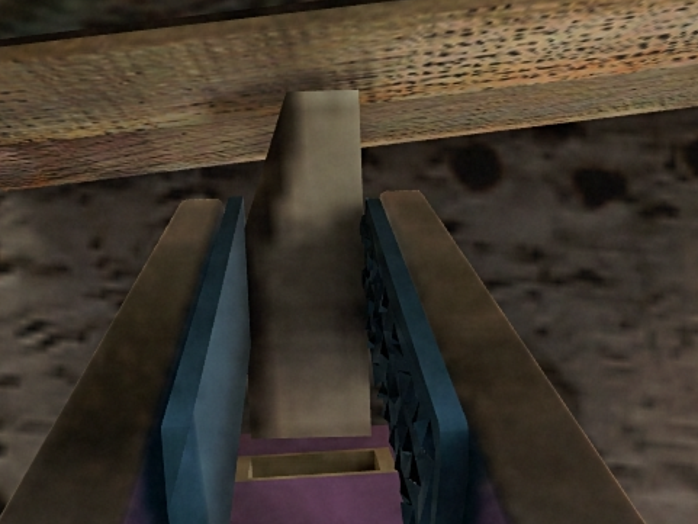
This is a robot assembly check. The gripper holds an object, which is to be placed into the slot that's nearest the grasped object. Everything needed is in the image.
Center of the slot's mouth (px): (313, 463)
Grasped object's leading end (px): (310, 430)
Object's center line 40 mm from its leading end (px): (299, 163)
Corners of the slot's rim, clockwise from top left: (251, 457), (374, 450), (380, 470), (247, 478)
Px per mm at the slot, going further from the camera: 2.7
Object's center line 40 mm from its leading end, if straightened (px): (293, 164)
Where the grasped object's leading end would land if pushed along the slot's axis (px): (312, 462)
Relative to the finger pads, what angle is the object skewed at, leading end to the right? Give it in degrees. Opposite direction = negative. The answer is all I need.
0.2
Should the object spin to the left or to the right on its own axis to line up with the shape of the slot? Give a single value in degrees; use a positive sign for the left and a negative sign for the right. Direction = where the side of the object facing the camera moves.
-1.4
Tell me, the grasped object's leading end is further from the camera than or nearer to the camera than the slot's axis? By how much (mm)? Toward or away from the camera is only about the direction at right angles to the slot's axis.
Further, 0.7 mm
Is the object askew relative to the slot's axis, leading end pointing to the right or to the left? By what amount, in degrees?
Left, 1.2°
